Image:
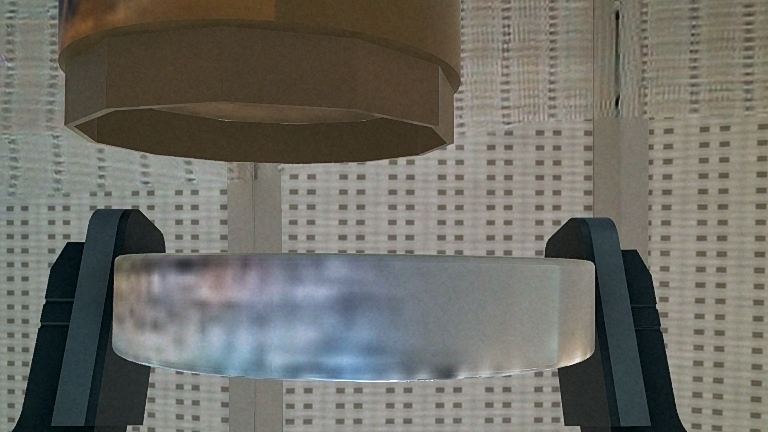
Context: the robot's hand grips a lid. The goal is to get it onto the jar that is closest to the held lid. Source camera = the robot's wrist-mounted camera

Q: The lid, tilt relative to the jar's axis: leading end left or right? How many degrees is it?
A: 1.0° right
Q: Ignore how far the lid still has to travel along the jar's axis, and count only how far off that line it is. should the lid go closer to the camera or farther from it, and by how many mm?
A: farther from the camera, 14.4 mm
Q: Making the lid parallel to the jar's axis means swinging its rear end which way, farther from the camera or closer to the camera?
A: Farther
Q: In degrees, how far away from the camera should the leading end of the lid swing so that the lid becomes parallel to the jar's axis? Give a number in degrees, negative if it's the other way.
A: -3.9
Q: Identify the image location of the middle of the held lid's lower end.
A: (359, 260)
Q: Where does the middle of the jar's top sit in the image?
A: (271, 142)
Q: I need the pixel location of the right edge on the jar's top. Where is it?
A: (449, 146)
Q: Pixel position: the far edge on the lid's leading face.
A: (346, 263)
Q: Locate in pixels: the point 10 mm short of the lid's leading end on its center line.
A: (358, 314)
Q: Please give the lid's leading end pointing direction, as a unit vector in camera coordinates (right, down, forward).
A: [0.01, -1.00, 0.10]
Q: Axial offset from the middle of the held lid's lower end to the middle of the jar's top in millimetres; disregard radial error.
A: 24.2 mm
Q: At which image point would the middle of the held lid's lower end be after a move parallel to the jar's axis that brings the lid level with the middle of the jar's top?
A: (359, 133)
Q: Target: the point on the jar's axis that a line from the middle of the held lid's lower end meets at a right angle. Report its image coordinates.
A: (270, 257)
